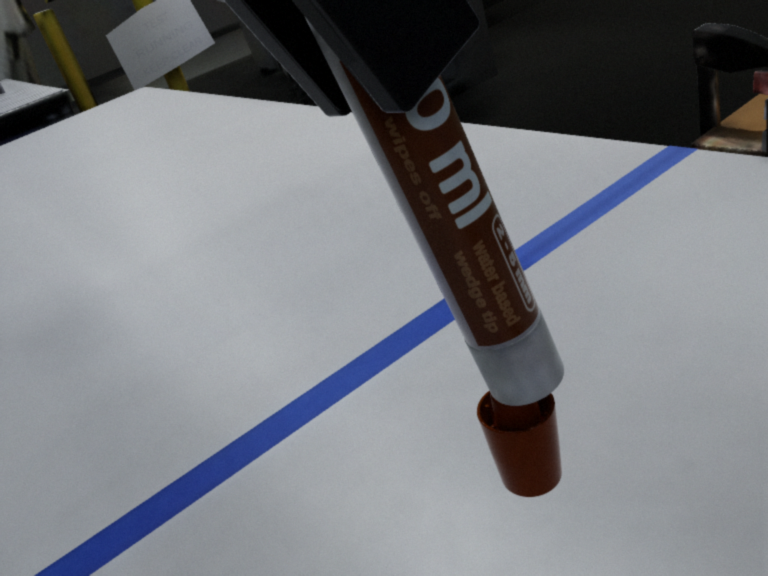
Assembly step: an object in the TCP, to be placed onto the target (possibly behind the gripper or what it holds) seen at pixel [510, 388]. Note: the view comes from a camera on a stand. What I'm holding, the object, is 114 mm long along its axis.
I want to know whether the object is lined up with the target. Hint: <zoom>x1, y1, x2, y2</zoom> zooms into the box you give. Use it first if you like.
<zoom>430, 210, 630, 410</zoom>
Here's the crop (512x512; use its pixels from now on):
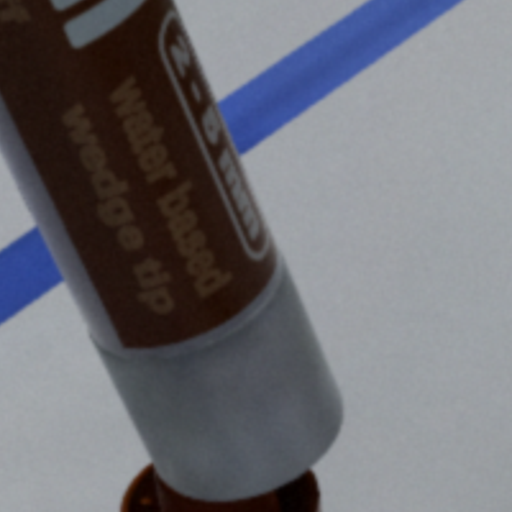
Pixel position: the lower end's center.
[248, 431]
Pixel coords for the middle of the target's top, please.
[207, 456]
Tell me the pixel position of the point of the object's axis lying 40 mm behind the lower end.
[76, 59]
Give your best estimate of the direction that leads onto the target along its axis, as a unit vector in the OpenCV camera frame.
[0.27, 0.83, 0.49]
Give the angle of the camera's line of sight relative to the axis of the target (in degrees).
50°
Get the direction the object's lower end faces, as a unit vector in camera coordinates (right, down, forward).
[0.43, 0.79, 0.44]
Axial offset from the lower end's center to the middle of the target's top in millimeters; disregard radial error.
2 mm
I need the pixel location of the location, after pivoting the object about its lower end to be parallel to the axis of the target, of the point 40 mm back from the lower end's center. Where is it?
[158, 36]
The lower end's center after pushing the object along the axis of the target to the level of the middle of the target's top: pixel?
[252, 450]
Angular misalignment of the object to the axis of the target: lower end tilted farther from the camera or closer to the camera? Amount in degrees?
closer, 1°
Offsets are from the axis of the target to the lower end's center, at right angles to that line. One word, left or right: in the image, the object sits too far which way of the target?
right
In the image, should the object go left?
Yes
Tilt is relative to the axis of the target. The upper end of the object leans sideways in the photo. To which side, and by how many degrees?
Left, 9°
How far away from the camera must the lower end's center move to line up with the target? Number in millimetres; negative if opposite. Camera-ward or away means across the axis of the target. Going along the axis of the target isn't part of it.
0
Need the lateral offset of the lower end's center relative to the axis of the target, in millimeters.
4 mm
